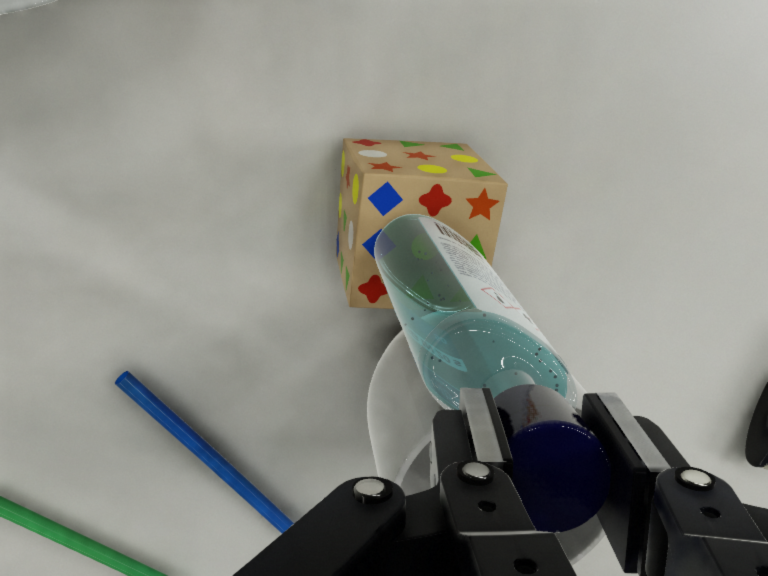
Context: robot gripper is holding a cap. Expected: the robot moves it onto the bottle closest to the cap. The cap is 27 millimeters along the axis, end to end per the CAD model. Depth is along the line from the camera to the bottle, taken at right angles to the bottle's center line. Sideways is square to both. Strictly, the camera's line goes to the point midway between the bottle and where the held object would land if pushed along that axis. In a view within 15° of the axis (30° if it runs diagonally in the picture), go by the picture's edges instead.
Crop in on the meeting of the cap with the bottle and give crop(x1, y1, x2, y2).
crop(400, 336, 640, 576)
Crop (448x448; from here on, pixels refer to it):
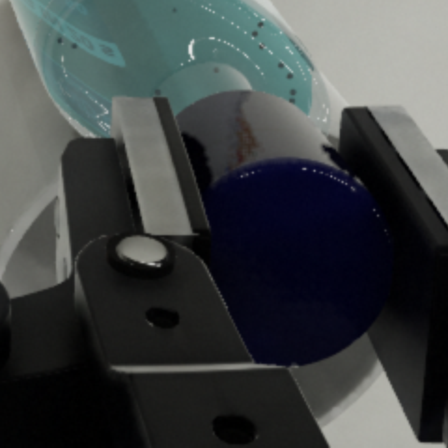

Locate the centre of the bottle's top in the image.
[201, 110]

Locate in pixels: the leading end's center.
[238, 178]

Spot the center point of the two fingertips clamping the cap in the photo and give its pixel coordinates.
[244, 177]

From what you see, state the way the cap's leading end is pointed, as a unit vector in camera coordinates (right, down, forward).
[0.01, -0.17, 0.99]

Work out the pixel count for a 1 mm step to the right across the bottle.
7.2

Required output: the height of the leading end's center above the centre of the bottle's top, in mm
16 mm

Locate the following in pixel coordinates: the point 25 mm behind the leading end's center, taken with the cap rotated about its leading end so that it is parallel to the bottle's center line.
[317, 311]

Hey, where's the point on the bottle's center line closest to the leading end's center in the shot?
[242, 178]

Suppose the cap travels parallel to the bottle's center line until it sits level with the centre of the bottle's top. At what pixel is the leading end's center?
[198, 109]

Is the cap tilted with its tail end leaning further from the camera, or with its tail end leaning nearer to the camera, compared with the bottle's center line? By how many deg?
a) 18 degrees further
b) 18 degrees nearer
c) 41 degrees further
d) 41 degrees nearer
b

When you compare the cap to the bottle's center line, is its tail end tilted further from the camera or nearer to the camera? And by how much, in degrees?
nearer, 18 degrees

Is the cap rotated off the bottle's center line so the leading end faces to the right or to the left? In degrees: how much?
right, 1 degree
